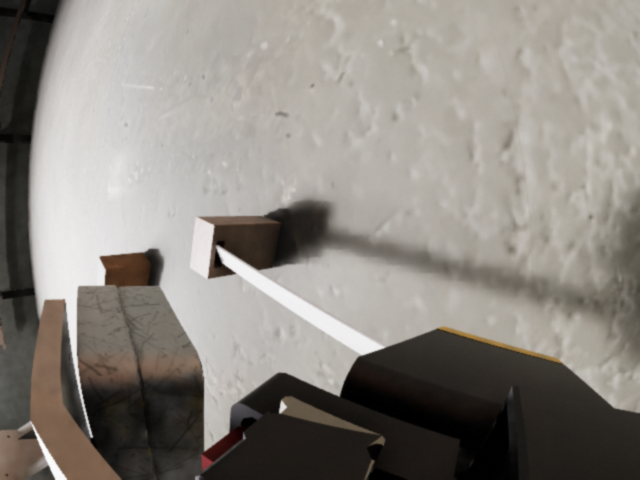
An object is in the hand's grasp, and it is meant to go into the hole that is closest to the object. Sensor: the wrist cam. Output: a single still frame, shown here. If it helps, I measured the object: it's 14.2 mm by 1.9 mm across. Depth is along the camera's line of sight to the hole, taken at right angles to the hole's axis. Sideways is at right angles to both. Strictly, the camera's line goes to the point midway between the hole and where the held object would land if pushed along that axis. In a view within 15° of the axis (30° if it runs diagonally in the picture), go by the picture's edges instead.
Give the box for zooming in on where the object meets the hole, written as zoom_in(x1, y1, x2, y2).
zoom_in(170, 210, 270, 310)
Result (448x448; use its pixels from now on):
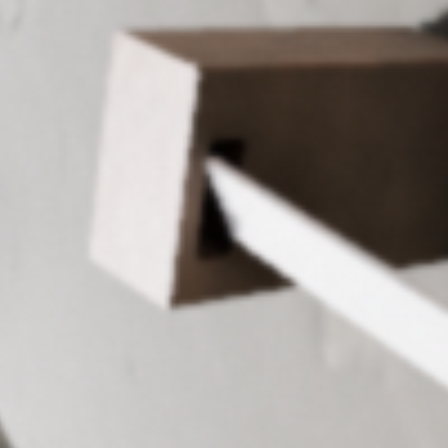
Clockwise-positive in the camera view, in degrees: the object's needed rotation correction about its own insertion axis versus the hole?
28°
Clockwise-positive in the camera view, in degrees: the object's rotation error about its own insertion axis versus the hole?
-28°
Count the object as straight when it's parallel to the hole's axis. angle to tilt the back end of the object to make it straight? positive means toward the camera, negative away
-10°
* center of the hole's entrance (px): (220, 200)
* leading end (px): (224, 197)
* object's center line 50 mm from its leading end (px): (405, 317)
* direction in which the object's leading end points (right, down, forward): [-0.68, -0.27, 0.68]
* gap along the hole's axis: 0.9 mm
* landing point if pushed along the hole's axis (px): (220, 195)
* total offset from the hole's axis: 0.7 mm
